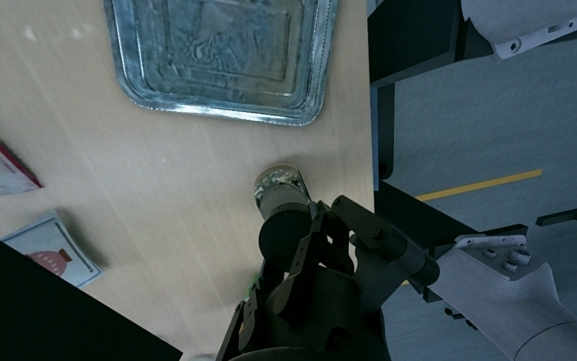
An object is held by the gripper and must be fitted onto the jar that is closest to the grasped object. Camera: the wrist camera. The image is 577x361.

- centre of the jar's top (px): (285, 212)
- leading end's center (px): (293, 232)
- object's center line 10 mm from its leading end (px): (293, 237)
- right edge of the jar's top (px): (307, 209)
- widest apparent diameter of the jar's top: 46 px
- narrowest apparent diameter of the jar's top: 40 px
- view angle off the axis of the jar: 30°
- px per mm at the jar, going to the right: 0.8
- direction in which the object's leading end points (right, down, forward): [0.07, -0.19, 0.98]
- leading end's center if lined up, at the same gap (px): (287, 230)
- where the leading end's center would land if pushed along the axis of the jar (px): (290, 214)
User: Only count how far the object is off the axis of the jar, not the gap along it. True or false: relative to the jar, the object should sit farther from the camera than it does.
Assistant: False
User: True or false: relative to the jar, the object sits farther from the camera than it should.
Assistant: True
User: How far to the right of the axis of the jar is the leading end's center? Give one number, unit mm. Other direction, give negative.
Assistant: +5.8
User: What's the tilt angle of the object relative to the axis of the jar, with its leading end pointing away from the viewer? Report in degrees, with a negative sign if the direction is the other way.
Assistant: +9
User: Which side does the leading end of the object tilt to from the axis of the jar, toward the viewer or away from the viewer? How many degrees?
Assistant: 9° away
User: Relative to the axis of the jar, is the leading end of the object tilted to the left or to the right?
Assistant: right
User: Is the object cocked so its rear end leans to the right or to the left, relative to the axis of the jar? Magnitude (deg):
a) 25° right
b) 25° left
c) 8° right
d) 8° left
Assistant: d
